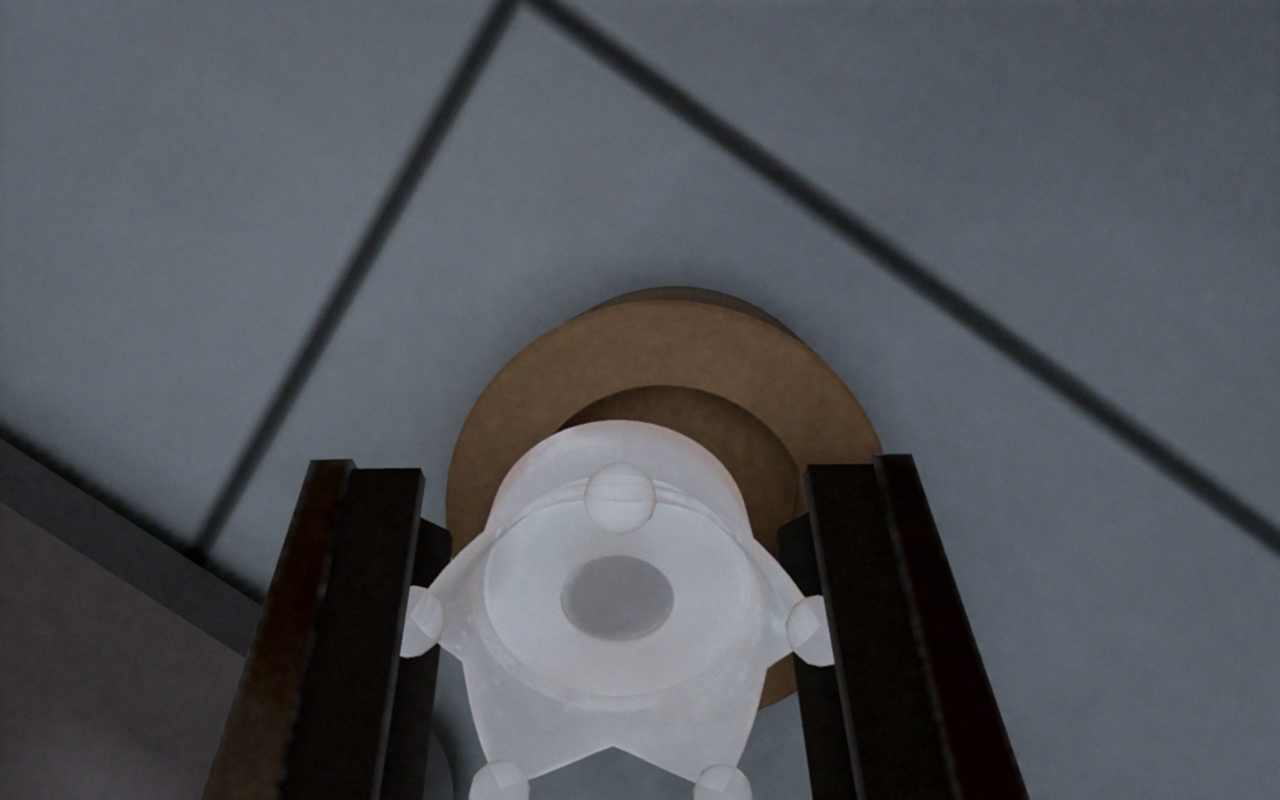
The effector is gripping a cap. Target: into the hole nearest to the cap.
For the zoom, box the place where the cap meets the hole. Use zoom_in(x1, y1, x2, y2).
zoom_in(310, 160, 950, 800)
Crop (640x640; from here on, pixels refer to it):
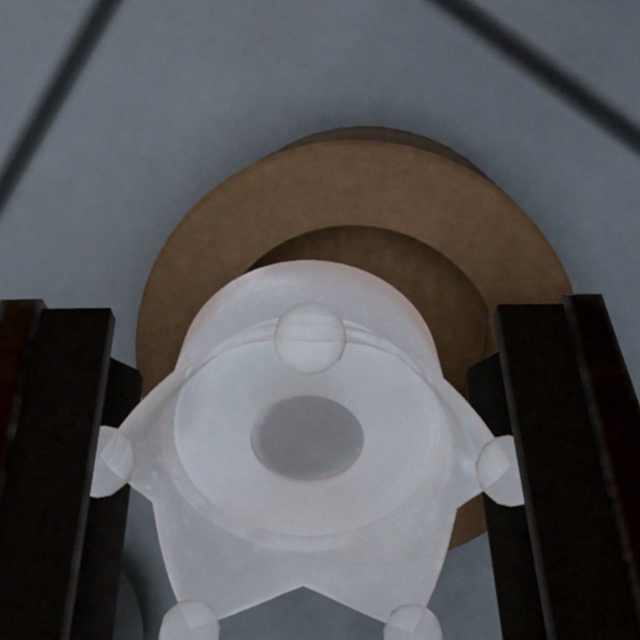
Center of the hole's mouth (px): [354, 367]
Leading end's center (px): [309, 375]
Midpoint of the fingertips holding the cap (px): [306, 332]
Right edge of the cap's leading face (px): [434, 394]
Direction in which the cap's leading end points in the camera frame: [-0.01, -0.40, 0.92]
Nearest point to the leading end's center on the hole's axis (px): [352, 379]
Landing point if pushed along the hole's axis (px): [312, 363]
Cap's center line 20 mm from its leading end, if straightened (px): [291, 437]

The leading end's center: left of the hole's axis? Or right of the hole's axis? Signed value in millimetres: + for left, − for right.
6

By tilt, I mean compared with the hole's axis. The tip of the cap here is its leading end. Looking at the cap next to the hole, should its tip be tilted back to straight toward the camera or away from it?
Its tip should be tilted back away from the camera.

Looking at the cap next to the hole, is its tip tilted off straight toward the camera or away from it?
Its tip is tilted off toward the camera.

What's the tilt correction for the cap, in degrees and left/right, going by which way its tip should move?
7° right
